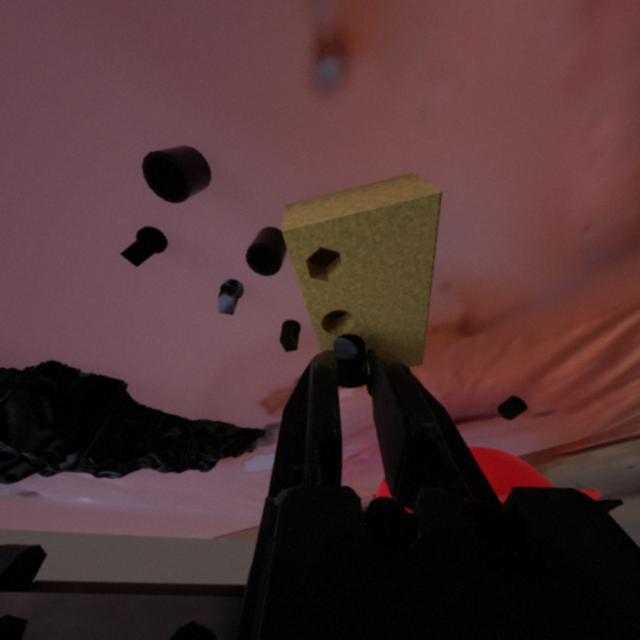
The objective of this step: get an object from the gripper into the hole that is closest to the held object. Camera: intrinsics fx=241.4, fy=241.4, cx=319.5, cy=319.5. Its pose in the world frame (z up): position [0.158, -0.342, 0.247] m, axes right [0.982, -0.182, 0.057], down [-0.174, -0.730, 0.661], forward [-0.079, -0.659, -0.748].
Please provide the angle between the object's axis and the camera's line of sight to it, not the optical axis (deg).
55.7°
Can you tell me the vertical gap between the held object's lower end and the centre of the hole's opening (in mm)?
6.4 mm
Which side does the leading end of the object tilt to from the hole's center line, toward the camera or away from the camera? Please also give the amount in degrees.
Toward, 8.5°
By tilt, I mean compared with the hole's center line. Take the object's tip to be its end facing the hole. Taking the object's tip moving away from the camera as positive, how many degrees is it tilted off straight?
-8.5°
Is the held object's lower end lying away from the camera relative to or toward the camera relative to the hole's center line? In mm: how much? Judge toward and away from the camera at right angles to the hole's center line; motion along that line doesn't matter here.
Away, 5.6 mm
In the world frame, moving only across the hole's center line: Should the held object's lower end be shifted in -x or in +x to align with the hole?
-x
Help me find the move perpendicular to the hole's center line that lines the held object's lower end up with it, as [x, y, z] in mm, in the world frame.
[-3.4, 5.6, 0.0]
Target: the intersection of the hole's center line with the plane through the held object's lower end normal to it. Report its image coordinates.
(339, 332)
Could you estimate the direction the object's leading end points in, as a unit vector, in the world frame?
[0.11, 0.15, -0.98]
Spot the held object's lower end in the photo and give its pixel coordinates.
(348, 339)
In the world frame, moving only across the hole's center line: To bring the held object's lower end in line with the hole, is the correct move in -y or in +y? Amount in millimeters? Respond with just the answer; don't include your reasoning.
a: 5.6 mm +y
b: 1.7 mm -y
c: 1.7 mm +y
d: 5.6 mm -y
a
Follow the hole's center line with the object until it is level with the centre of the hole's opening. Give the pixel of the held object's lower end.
(346, 330)
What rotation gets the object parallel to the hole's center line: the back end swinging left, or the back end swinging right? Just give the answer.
Right
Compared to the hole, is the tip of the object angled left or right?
Right.
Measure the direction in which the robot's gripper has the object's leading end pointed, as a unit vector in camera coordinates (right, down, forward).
[0.03, -0.78, 0.63]
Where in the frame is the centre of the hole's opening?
(337, 322)
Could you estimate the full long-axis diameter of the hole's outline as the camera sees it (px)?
33 px
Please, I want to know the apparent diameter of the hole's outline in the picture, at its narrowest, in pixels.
24 px
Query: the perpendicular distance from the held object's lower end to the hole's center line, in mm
6.5 mm
